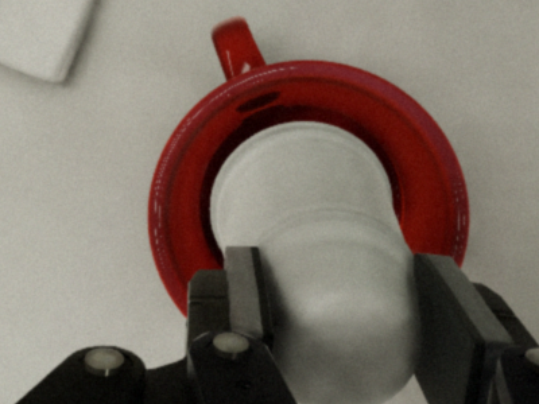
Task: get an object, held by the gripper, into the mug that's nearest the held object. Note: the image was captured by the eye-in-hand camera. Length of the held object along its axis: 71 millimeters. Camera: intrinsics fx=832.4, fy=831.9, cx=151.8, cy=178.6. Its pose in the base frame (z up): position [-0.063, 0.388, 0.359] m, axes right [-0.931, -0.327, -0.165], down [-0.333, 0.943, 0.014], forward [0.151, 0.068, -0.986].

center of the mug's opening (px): (304, 218)
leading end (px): (299, 206)
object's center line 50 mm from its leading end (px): (331, 300)
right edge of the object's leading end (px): (390, 203)
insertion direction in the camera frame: [0.17, -0.01, 0.99]
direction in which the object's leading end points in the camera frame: [0.04, -0.34, 0.94]

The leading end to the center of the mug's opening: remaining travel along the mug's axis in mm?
Unclear when looking along the axis: about 20 to 46 mm. A look from the side would settle it.
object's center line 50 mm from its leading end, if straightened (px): (301, 218)

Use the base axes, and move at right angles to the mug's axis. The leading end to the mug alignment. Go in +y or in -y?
+y

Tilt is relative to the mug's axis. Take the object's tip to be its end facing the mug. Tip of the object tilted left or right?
Left

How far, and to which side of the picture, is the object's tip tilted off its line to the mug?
7° to the left

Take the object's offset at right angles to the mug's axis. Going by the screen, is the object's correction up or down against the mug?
The correction is down on the screen.

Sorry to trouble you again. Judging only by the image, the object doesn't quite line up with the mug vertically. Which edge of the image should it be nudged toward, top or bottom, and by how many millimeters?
Bottom, 5 mm

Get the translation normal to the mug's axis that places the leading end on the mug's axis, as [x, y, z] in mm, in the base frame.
[-3.2, 3.8, 0.0]

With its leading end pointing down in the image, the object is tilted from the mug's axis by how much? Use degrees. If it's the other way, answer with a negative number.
-19

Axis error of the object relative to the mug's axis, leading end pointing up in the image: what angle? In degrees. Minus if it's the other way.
+19

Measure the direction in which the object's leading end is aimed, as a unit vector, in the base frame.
[0.22, -0.27, -0.94]
